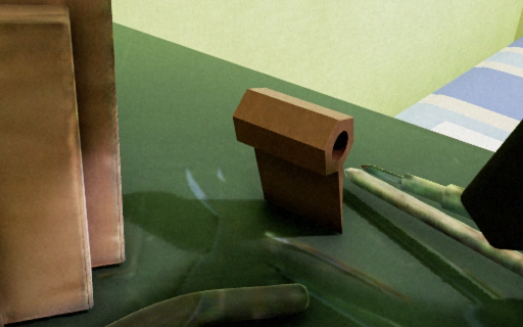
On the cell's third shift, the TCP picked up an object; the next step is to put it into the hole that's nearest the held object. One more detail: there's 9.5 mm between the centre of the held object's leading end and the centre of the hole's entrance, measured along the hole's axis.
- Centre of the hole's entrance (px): [340, 146]
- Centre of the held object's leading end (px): [361, 166]
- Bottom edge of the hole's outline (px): [334, 161]
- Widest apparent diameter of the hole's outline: 32 px
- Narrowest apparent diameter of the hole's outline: 12 px
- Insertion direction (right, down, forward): [-0.84, -0.31, 0.46]
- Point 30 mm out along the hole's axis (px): [443, 184]
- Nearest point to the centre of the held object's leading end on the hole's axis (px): [370, 157]
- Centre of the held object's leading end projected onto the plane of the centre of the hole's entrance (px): [330, 154]
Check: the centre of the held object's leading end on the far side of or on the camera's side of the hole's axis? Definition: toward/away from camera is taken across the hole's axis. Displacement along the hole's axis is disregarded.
Camera's side
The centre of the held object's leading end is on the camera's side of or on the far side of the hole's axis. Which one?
Camera's side
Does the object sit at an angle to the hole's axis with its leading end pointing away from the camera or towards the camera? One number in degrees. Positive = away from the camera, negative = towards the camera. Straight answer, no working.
1.5
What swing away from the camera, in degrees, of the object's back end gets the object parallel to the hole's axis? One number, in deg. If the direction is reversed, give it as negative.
1.5
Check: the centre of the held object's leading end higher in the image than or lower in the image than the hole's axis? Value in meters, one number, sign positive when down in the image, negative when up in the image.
0.0030
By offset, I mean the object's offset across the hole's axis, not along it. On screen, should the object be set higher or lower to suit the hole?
higher
